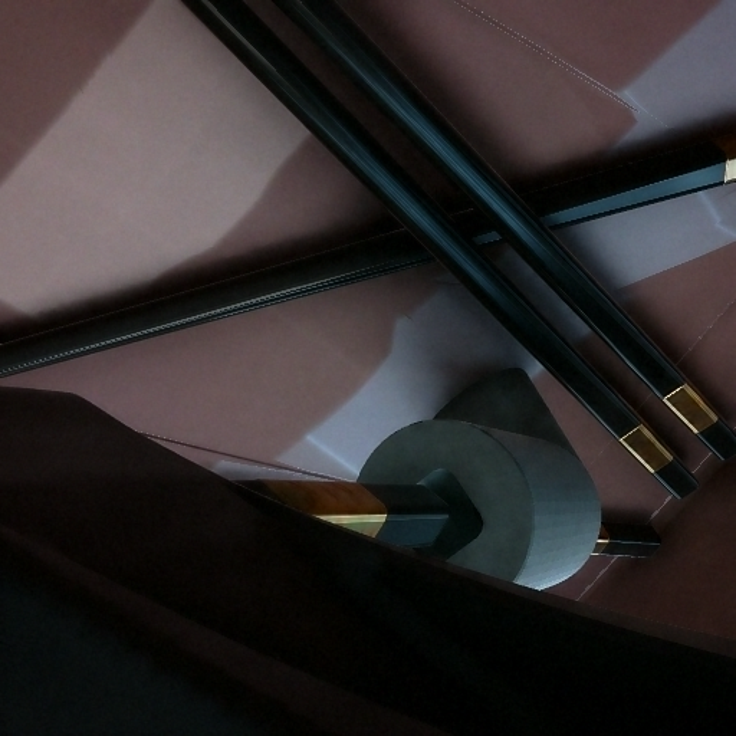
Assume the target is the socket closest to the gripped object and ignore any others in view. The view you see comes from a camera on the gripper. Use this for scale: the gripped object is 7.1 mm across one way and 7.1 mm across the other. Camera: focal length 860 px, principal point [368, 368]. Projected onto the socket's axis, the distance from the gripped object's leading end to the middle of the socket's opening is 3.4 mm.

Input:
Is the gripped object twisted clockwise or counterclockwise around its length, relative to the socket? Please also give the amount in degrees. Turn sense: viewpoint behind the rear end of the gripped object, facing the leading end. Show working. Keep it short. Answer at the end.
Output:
Across its leading end, its midline runs from [413, 535] to [438, 494]
Matched to the socket, that would run from [408, 529] to [443, 500]
So it's rolled about 19° counterclockwise
Final answer: counterclockwise, 19°
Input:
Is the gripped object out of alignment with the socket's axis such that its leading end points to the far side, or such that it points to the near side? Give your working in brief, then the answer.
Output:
If it were straight, the gripped object would be seen about 22° from end-on
It's seen about 28° from end-on
Its rear end leans 28 - 22 = 6° to the far side, so its leading end points to the near side
Final answer: near side
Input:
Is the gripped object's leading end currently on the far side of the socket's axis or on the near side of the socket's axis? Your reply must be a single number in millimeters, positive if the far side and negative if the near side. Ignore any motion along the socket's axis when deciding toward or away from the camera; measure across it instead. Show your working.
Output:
Leading end at [425, 515], socket at [436, 517]
Gap along the axis ≈ 3.4 mm
Pushed straight in, it lands at [434, 514]
Its miss has a component of 1.8 px to the far side
Scale that way ≈ 6.44 px/mm
Offset = 1.8 / 6.44 = 0.3 mm
Final answer: +0.3
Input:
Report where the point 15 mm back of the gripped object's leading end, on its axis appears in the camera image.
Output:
[370, 517]
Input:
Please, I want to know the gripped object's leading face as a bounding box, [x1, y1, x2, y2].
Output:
[395, 480, 457, 550]
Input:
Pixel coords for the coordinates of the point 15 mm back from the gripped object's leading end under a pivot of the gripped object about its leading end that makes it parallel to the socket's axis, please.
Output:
[380, 517]
